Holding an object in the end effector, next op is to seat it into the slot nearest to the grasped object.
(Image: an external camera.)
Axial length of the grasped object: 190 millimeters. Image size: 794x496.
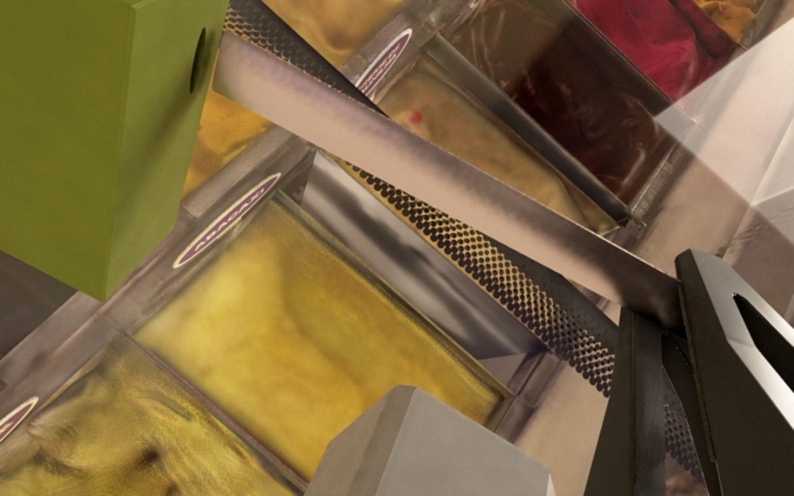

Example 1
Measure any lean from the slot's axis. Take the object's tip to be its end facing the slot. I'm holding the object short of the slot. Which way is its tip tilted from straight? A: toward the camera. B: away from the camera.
A

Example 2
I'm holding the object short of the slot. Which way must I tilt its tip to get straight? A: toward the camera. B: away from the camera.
B

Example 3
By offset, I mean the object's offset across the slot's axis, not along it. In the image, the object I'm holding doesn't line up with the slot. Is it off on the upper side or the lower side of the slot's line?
upper

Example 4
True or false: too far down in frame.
False

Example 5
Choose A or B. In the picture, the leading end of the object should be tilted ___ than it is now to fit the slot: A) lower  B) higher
B

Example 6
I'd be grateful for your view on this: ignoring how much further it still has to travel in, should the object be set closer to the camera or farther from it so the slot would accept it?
closer

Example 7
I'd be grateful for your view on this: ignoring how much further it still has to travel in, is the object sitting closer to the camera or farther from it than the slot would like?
farther
